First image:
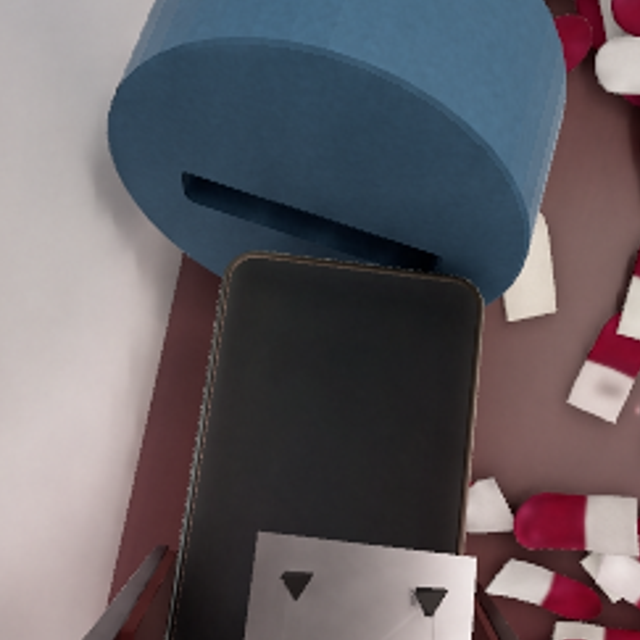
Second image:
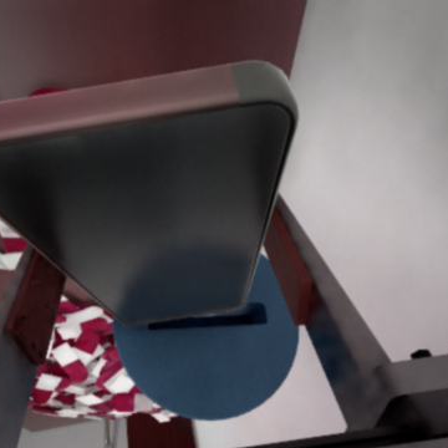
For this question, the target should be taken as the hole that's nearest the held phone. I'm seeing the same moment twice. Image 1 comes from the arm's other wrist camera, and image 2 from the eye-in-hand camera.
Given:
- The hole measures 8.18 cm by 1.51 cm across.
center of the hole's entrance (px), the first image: (310, 228)
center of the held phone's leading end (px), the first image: (355, 269)
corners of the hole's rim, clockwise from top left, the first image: (180, 170), (445, 257), (429, 280), (185, 200)
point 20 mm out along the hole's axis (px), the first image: (291, 285)
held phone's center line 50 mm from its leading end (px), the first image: (335, 426)
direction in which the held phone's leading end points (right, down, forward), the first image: [0.13, -0.98, 0.16]
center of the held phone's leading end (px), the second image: (183, 309)
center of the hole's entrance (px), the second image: (207, 315)
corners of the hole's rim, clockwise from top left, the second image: (147, 307), (264, 302), (268, 323), (147, 330)
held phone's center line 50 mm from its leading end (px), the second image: (175, 285)
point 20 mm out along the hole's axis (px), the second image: (212, 308)
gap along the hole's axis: 6.5 mm
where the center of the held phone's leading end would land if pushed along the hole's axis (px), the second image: (182, 311)
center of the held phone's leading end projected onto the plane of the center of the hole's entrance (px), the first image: (360, 251)
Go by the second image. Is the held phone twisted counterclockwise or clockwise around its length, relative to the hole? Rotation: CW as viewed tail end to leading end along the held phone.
counterclockwise
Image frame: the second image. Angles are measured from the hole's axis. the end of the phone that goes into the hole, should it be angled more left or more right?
left
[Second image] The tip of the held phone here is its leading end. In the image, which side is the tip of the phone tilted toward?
Right
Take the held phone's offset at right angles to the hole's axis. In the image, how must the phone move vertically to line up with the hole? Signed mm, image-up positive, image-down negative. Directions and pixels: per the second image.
-2.3 mm
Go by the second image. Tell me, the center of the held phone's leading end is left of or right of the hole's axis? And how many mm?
left, 17.2 mm
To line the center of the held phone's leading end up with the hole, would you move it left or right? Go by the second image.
right
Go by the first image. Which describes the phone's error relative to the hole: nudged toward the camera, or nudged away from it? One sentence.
It's nudged away from the camera.
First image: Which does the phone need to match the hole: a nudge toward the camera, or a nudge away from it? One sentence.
It needs a nudge toward the camera.
